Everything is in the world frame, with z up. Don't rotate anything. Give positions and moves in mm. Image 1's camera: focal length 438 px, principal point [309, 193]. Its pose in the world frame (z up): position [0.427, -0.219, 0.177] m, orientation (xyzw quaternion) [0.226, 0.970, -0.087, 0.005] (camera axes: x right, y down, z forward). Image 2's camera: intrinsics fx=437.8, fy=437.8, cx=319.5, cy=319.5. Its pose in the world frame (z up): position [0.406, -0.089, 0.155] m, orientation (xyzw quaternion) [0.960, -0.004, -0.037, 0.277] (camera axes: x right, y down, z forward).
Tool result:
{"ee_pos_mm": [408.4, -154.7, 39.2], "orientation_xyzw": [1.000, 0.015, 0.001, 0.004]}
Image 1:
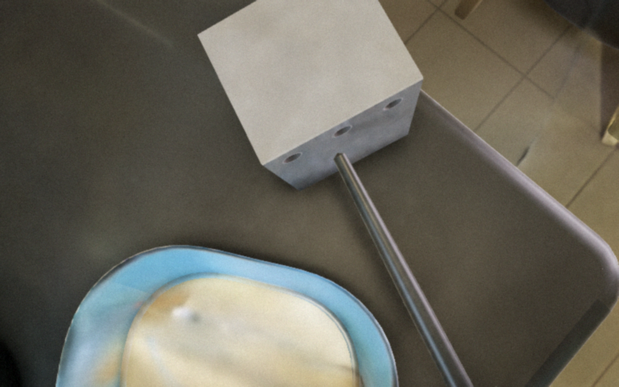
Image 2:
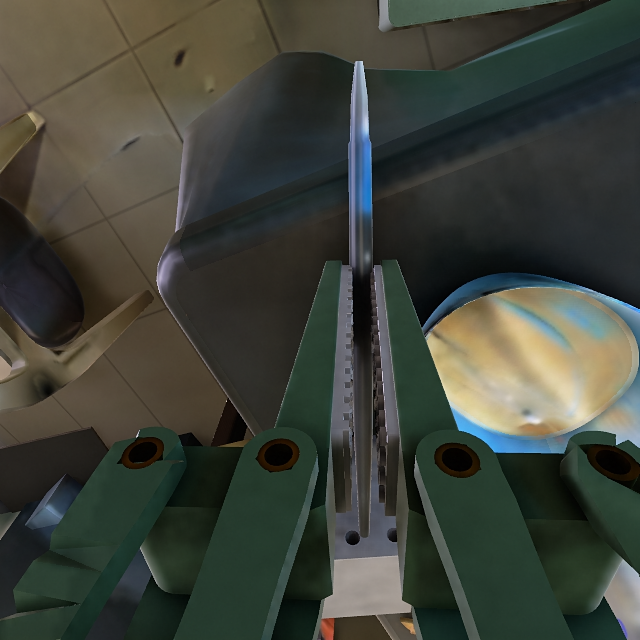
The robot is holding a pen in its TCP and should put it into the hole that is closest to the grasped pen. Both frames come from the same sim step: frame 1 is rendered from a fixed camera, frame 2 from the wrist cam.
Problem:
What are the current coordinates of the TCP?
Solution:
[408.4, -154.7, 39.2]
